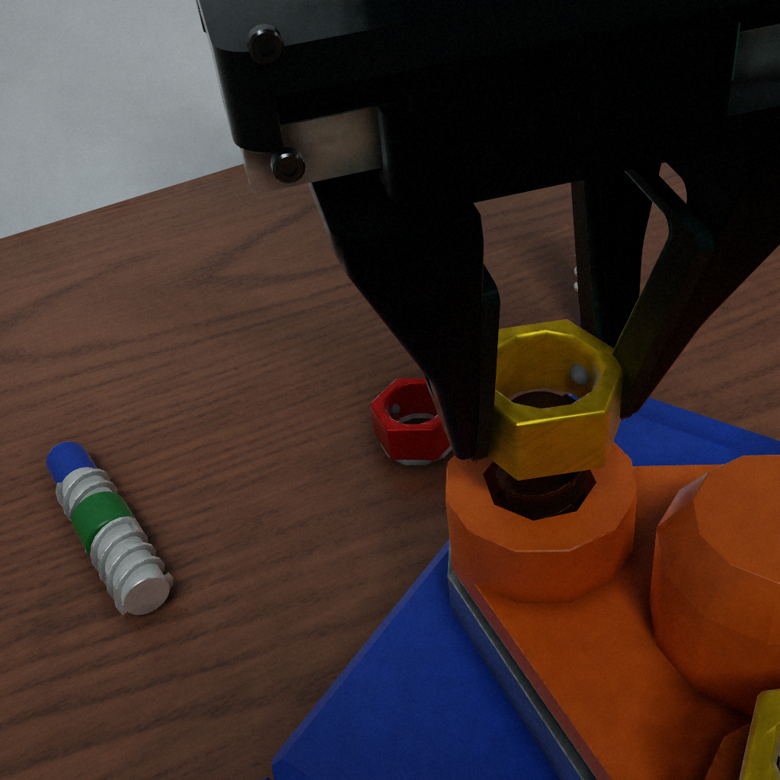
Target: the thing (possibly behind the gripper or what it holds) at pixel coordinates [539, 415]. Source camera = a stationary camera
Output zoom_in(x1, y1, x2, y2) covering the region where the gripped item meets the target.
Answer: zoom_in(380, 320, 630, 570)
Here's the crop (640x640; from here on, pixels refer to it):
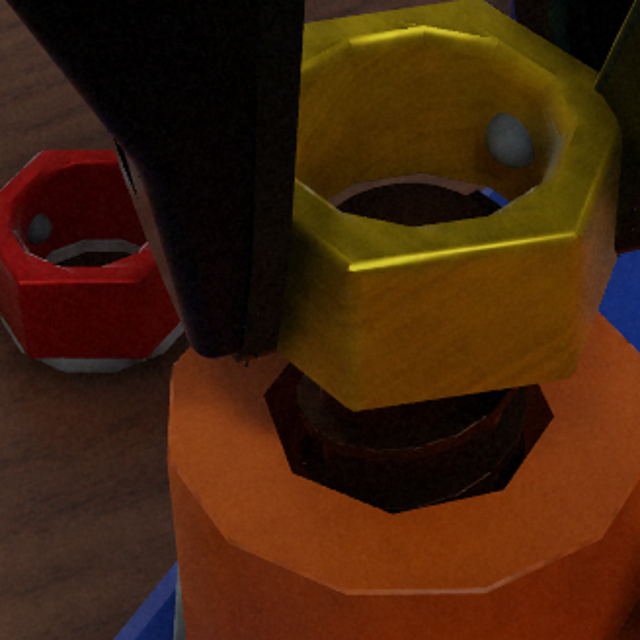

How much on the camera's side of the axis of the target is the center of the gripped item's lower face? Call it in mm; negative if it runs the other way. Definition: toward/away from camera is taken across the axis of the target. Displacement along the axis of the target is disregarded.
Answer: 5.3

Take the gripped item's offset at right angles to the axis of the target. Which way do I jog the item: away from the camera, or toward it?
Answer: away

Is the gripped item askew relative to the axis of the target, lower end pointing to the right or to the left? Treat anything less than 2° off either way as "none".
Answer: none

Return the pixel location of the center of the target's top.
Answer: [407, 243]

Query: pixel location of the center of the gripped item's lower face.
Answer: [417, 270]

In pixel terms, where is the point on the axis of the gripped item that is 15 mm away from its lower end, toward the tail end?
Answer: [418, 131]

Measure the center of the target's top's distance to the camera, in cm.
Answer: 21.4 cm

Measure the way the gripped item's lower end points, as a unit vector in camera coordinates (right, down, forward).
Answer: [0.10, 0.75, 0.66]

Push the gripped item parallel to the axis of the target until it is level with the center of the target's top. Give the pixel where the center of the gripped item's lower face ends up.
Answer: [417, 286]

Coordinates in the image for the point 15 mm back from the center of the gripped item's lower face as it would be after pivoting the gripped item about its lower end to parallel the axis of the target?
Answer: [416, 130]
